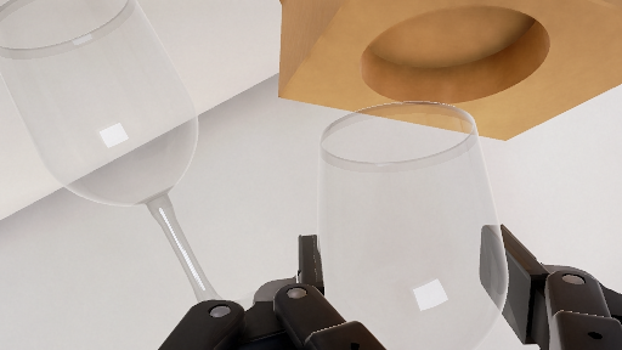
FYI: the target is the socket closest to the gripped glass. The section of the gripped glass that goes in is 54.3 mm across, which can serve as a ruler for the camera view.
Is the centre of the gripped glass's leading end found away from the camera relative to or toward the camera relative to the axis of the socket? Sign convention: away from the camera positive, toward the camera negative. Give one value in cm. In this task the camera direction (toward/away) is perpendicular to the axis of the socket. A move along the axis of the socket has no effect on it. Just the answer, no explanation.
1.8

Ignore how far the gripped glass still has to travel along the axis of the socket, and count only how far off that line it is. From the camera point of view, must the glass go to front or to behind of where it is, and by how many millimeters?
To front, 18 mm

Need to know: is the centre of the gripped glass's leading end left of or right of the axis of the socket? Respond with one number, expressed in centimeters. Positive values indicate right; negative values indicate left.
-1.8

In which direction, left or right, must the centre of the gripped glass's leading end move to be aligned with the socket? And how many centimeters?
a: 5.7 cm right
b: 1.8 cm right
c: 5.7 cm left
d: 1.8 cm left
b

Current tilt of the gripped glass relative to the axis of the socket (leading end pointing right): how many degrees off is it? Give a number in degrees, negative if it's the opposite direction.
-3

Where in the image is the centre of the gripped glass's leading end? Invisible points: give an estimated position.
[395, 136]

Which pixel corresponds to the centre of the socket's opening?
[450, 63]

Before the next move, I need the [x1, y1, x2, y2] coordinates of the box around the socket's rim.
[359, 5, 550, 104]

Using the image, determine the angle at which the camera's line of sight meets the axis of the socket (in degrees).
60 degrees

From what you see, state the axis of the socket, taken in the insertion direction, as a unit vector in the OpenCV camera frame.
[0.02, -0.95, 0.32]

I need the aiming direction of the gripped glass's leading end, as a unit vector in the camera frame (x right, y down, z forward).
[-0.04, -0.95, 0.32]

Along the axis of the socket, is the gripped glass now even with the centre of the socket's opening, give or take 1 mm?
No

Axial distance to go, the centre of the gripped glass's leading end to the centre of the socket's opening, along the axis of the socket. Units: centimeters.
1.5 cm

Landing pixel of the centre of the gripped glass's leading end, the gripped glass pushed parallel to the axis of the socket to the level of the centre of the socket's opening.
[393, 97]

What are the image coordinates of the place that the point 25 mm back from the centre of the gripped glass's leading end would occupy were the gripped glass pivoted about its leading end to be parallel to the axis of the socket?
[398, 207]
